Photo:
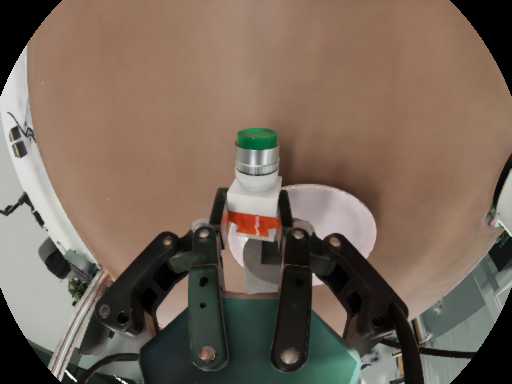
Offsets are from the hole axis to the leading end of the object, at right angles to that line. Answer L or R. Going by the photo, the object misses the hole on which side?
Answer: L

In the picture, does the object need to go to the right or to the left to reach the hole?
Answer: It needs to go to the right.

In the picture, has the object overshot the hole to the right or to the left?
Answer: It has overshot to the left.

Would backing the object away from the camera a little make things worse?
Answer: No

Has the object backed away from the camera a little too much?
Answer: No

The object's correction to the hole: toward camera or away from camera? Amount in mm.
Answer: Away from camera, 8.1 mm.

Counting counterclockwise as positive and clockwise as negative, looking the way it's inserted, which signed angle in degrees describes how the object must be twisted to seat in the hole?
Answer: 8°

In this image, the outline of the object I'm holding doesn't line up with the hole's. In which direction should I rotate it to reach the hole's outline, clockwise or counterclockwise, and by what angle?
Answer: Counterclockwise, 8°.

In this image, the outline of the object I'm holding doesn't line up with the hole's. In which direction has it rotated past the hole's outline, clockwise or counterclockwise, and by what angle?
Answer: Clockwise, 8°.

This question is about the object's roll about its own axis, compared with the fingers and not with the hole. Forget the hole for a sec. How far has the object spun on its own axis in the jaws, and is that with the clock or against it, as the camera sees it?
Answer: 11 degrees with the clock

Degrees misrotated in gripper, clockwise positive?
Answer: +11°

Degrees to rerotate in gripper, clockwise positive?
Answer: -11°
